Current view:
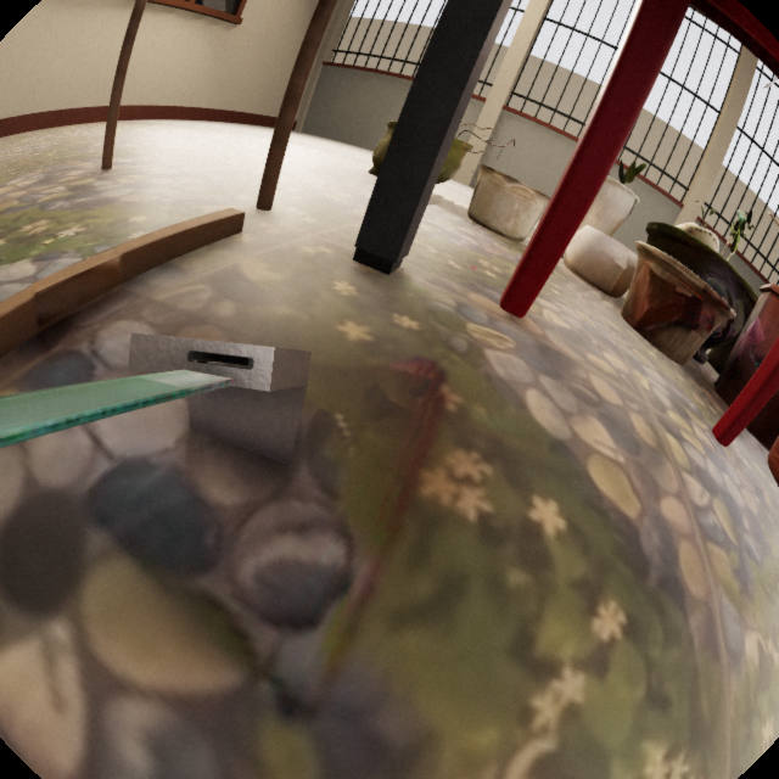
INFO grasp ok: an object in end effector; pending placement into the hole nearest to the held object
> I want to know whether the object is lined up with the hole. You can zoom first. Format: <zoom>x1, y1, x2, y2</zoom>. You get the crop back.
<zoom>40, 300, 290, 550</zoom>
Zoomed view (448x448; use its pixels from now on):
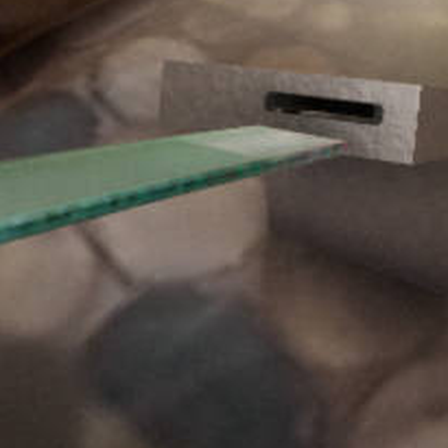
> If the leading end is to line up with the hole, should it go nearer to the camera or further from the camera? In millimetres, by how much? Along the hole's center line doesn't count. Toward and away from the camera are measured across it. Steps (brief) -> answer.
Leading end at (301, 139), hole at (320, 107)
Gap along the axis ≈ 3.0 mm
Pushed straight in, it lands at (313, 138)
Its miss has a component of 8.1 px further from the camera
Scale that way ≈ 6.29 px/mm
Offset = 8.1 / 6.29 = 1.3 mm
=> Nearer, 1.3 mm
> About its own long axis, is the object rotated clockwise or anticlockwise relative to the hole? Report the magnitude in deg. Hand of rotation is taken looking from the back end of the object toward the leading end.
Clockwise, 2°
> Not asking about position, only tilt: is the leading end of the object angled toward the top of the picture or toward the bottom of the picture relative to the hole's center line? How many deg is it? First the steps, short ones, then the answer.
Leading end at (301, 139)
30 mm back along its center line: (125, 168)
If it were straight, that would be at (131, 152)
The difference has a component of 16.7 px toward the bottom of the picture
At about 11.3 px/mm, that's 16.7 / 11.3 = 1.5 mm
Its back end leans asin(1.5 / 30) = 3° that way, so its leading end points toward the top of the picture
=> Up, 3°
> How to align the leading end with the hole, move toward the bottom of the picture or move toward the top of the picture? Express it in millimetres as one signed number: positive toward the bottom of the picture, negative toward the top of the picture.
-4.0
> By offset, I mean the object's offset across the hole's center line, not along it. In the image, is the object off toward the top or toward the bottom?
Bottom
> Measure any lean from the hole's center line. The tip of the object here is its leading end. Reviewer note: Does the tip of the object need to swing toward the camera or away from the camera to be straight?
The tip needs to swing 2° away from the camera.
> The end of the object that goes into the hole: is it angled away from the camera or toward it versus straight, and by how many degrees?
Toward the camera, 2°
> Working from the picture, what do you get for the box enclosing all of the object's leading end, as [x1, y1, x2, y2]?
[256, 124, 350, 154]
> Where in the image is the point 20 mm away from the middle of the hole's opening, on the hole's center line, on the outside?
(226, 106)
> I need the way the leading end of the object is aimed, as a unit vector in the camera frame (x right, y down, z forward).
[0.10, -0.12, 0.99]
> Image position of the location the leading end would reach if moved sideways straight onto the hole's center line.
(308, 107)
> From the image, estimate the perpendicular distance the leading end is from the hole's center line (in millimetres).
4.2 mm
